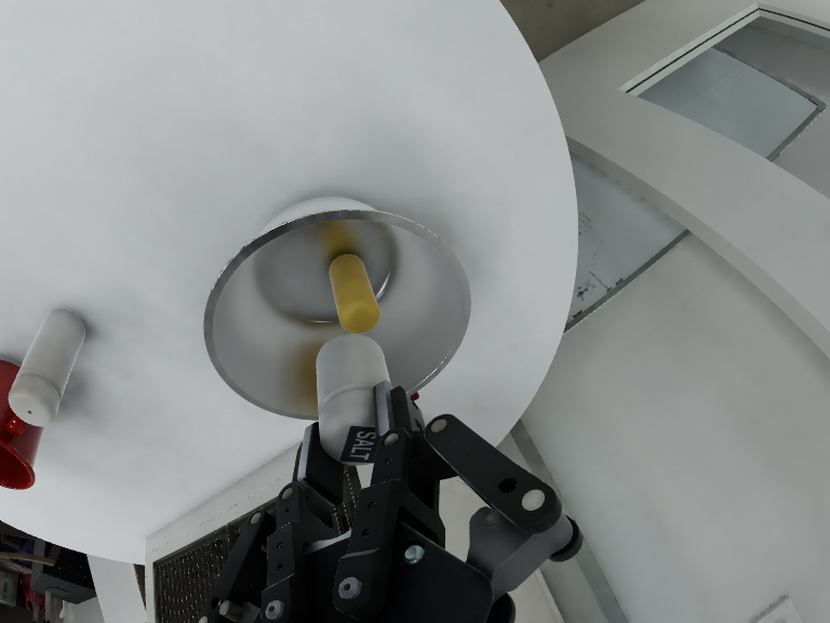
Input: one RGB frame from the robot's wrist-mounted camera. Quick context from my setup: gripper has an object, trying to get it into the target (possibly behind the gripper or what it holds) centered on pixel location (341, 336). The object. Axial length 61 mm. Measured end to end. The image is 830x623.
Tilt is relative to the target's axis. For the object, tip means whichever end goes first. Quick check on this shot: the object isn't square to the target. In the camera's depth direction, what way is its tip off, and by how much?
Away from the camera, 7°
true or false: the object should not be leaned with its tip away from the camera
true
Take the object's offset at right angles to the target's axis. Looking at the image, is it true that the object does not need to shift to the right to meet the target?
Yes
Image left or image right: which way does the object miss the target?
Image right
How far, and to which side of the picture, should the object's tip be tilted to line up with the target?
4° to the left
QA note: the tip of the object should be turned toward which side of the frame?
Left
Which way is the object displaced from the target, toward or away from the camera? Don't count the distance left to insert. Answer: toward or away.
away
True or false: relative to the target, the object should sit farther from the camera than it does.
False
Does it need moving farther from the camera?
No.
